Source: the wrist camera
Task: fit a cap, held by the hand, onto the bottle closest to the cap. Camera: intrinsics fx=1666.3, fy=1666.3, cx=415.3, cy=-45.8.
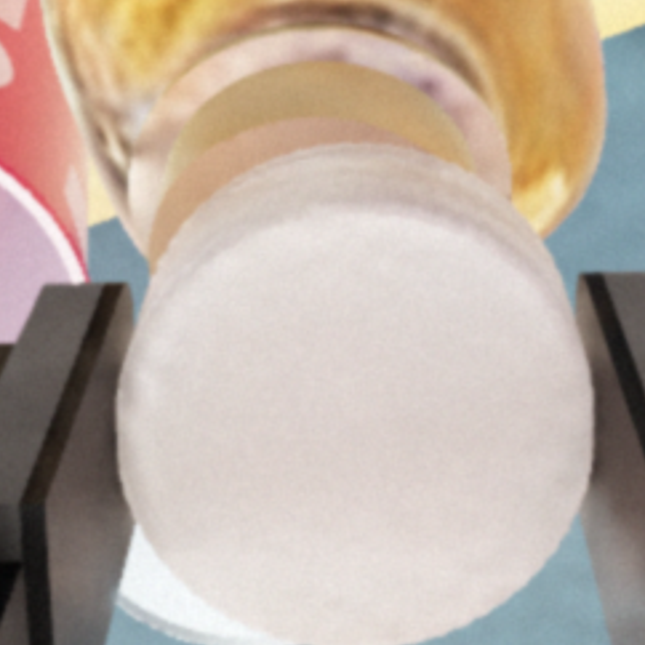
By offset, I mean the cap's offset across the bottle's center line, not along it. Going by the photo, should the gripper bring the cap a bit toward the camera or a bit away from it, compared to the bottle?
A bit toward the camera, 1.5 mm.

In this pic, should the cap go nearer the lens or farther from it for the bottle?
Nearer

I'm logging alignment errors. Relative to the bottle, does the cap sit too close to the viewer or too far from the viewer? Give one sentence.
It sits too far from the viewer.

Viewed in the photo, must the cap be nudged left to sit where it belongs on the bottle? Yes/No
Yes

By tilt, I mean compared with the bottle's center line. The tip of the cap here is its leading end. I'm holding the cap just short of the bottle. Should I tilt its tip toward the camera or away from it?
Toward the camera.

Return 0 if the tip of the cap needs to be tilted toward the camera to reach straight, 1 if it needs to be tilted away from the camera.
0

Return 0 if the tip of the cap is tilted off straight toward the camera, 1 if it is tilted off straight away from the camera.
1
